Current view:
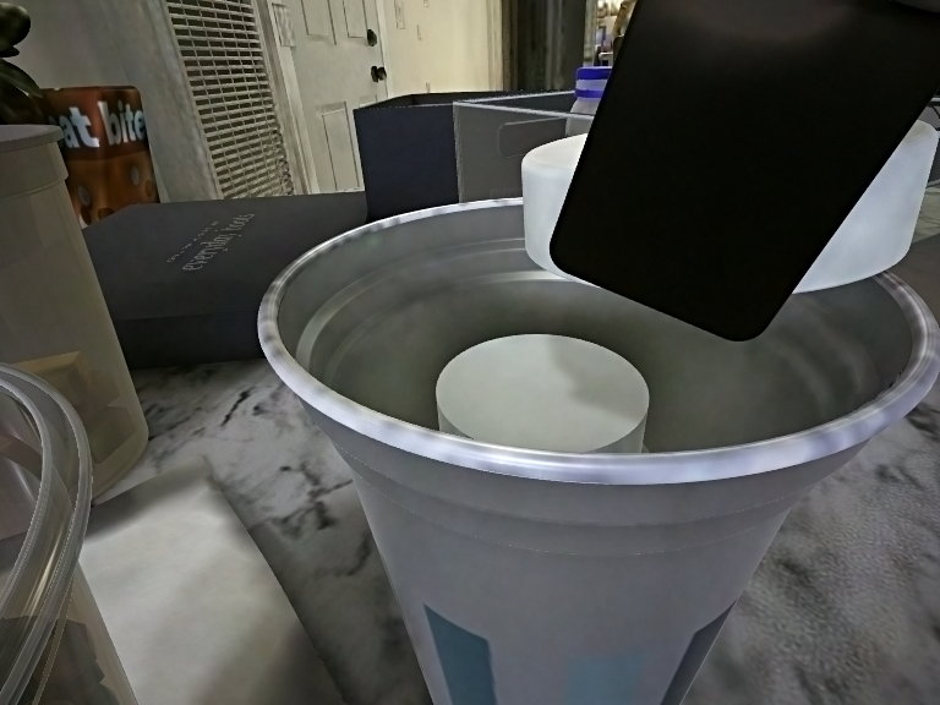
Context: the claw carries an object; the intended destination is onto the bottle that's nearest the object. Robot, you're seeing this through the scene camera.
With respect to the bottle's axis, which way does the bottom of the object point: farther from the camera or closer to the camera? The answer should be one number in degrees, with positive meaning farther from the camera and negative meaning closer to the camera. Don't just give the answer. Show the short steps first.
Bottom at [692, 235]
10 mm back along its center line: [699, 160]
If it were straight, that would be at [706, 160]
The difference has a component of 0.2 px farther from the camera
At about 1.64 px/mm, that's 0.2 / 1.64 = 0.1 mm
Its upper end leans asin(0.1 / 10) = 1° that way, so its bottom points closer to the camera
Final answer: -1
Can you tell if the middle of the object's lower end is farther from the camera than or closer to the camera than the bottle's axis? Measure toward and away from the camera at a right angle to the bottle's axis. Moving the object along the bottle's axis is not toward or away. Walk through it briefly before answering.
Bottom at [692, 235], bottle at [539, 383]
Gap along the axis ≈ 32.2 mm
Pushed straight on, it lands at [659, 417]
Its miss has a component of 20.0 px closer to the camera
Scale that way ≈ 3.13 px/mm
Offset = 20.0 / 3.13 = 6.4 mm
Final answer: Closer
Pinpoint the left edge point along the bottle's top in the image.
[439, 372]
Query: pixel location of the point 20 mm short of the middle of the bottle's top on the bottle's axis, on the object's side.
[542, 288]
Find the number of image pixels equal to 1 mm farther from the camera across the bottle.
2.9
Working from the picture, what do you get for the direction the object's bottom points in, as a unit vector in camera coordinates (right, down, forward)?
[0.12, 0.87, 0.47]
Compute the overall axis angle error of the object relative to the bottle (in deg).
4°
